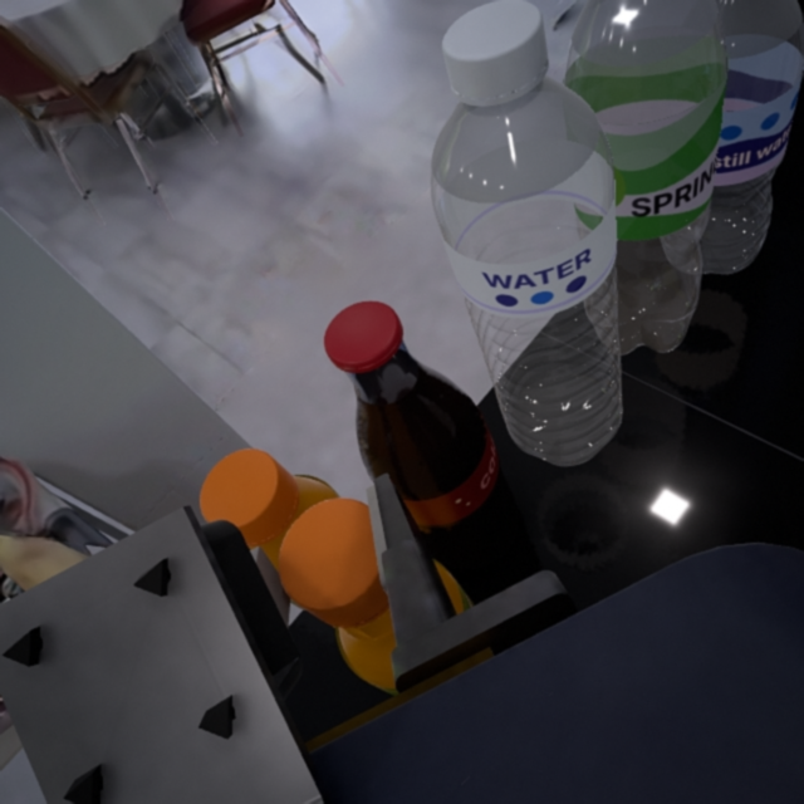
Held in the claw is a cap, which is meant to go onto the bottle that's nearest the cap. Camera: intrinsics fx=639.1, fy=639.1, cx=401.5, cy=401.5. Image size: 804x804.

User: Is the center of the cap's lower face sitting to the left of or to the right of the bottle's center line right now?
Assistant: right
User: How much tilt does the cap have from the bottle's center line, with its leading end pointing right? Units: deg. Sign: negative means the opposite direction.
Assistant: 0.2
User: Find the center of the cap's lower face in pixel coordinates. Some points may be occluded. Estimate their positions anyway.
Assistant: (353, 571)
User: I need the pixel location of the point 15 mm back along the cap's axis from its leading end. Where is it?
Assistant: (334, 554)
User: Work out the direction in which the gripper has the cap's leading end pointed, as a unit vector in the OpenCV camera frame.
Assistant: [0.30, 0.52, 0.80]
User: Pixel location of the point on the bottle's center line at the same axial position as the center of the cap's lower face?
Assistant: (343, 571)
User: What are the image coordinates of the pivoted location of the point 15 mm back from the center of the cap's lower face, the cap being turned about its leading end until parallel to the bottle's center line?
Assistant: (334, 554)
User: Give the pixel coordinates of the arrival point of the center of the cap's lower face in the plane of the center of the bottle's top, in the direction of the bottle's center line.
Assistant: (369, 584)
